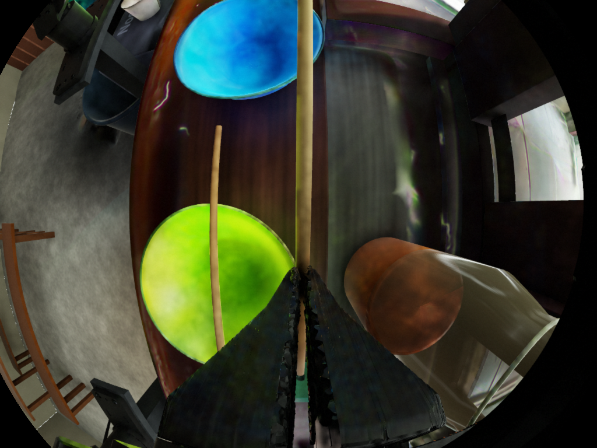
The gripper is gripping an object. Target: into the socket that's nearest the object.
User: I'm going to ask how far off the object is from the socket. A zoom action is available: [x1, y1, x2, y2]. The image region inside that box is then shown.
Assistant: [240, 330, 340, 430]
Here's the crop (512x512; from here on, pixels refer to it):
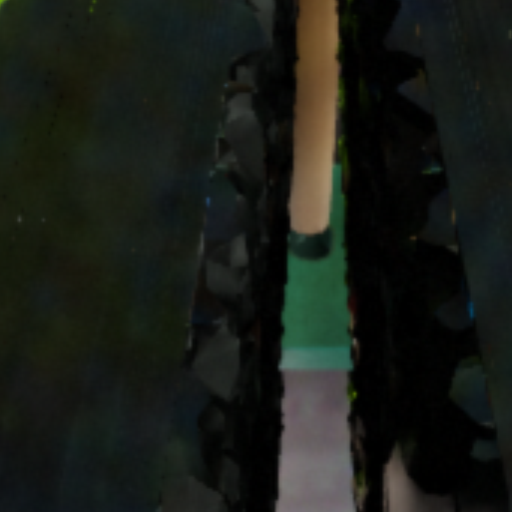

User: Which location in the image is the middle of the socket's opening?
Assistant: x=311, y=240

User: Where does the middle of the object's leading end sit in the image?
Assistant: x=308, y=215

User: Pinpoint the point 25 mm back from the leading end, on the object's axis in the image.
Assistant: x=310, y=151

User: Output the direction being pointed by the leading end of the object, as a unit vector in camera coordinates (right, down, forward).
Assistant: [0.00, 0.86, 0.52]

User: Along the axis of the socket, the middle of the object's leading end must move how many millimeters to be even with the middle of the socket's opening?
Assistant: 21.1 mm

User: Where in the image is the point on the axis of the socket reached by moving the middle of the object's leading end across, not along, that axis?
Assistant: x=312, y=194

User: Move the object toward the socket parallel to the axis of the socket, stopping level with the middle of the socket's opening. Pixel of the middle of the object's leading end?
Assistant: x=307, y=260

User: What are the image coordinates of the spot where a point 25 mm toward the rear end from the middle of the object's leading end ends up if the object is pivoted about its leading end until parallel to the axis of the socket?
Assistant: x=309, y=150

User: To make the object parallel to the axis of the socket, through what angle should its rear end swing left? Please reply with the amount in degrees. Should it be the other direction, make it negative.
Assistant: 0.2

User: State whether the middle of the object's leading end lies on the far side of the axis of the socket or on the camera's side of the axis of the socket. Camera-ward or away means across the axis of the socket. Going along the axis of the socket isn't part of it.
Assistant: camera's side

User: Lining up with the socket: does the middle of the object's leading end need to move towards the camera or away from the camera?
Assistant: away

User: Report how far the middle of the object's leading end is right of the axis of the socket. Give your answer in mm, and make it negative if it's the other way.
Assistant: -0.5
